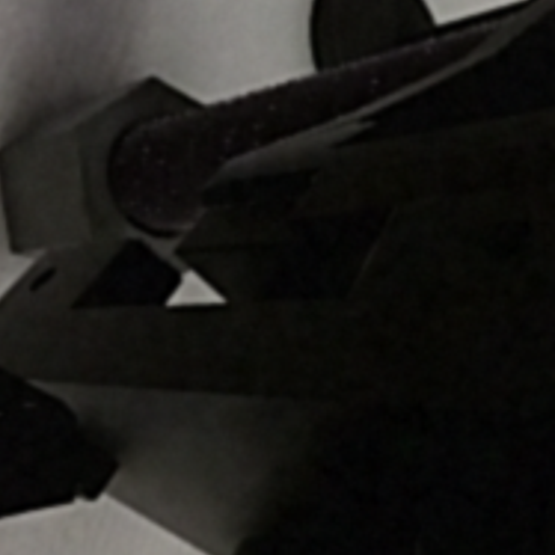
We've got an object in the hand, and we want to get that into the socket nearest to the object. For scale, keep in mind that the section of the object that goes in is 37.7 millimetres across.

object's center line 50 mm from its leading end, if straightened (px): [275, 152]
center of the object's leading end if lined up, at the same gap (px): [175, 173]
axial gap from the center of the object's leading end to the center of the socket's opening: 2.6 mm
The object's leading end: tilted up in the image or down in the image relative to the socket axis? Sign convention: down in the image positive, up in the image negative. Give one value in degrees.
-1
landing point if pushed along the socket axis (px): [161, 176]
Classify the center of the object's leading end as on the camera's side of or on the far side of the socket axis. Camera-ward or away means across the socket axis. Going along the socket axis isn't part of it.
camera's side
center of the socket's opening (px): [170, 174]
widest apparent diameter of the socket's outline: 129 px
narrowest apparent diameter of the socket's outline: 117 px
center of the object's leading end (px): [166, 175]
